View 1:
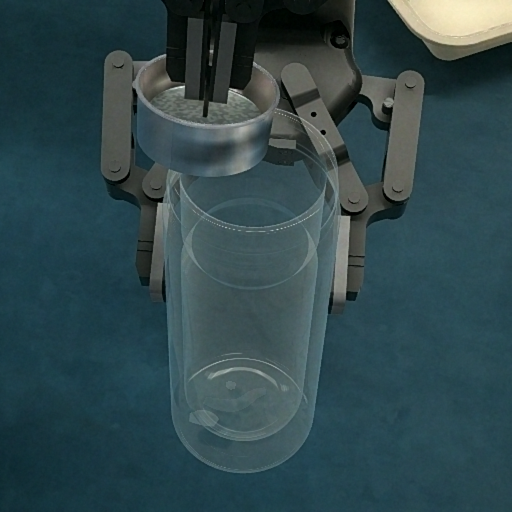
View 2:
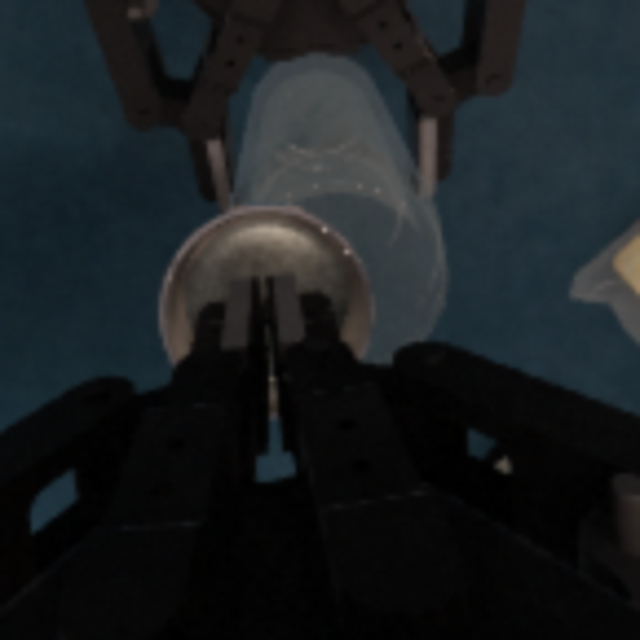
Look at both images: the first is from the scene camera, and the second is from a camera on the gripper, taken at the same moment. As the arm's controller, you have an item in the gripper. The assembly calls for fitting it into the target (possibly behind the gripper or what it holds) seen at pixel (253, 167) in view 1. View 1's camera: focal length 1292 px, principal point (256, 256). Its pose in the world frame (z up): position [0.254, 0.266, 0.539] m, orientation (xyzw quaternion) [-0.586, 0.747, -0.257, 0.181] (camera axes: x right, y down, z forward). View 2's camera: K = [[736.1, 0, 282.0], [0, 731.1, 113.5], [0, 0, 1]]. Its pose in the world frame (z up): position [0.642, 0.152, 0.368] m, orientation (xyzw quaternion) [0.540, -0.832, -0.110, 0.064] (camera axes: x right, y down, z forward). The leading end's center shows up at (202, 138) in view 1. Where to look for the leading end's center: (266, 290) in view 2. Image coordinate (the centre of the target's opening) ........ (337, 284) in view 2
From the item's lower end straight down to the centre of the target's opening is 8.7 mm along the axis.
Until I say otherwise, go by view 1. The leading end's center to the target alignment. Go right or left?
Right

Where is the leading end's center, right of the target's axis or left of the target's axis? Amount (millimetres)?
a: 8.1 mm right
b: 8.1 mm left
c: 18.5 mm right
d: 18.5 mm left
d

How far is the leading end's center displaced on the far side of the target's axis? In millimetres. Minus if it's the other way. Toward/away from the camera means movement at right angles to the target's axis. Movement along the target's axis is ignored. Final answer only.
5.7

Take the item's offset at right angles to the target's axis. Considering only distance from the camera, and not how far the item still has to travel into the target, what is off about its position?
It is too far from the camera

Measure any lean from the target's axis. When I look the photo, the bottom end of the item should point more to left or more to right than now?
right

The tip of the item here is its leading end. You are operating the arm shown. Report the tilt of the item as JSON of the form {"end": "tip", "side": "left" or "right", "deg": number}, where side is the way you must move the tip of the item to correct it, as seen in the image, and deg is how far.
{"end": "tip", "side": "right", "deg": 4}

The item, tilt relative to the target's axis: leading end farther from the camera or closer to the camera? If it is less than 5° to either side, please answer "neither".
Closer

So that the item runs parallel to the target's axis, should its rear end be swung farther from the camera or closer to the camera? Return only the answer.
Closer
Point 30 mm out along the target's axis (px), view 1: (256, 110)
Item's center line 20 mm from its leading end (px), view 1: (207, 91)
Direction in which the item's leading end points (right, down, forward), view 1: [-0.11, 0.77, 0.62]
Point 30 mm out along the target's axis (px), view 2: (344, 344)
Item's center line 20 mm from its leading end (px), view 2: (266, 310)
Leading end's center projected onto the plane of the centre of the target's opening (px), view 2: (267, 275)
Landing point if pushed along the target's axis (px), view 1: (202, 154)
